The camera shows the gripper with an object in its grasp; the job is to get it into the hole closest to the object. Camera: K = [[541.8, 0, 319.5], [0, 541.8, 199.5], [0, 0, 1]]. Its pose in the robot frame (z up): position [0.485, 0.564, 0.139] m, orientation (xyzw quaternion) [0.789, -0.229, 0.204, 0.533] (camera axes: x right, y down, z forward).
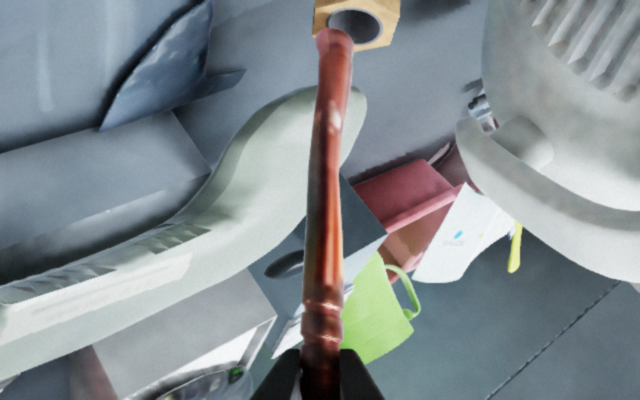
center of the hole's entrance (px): (353, 27)
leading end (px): (334, 38)
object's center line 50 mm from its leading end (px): (326, 220)
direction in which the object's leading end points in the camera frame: [0.05, -0.93, 0.37]
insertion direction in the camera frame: [0.08, -0.95, 0.29]
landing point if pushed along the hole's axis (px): (335, 26)
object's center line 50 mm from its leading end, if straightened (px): (320, 225)
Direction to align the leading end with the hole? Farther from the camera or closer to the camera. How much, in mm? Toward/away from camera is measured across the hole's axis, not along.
closer, 0.2 mm
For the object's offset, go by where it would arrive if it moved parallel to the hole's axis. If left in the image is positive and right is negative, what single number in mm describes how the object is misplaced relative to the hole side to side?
+4.8 mm
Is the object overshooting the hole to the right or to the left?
left
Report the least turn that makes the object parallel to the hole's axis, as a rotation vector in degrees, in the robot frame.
[4, -2, 3]
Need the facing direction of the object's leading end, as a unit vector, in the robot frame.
[0.60, -0.05, -0.80]
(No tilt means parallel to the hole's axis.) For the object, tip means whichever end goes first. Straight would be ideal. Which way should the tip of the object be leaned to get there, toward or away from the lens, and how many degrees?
Toward the lens, 5°
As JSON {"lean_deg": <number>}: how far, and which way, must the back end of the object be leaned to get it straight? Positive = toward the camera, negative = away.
{"lean_deg": -5}
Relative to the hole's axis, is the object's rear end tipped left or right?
right
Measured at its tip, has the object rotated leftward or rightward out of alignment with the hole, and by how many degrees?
Leftward, 2°
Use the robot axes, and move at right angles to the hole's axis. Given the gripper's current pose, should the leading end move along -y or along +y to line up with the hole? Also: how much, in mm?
-y, 0.5 mm
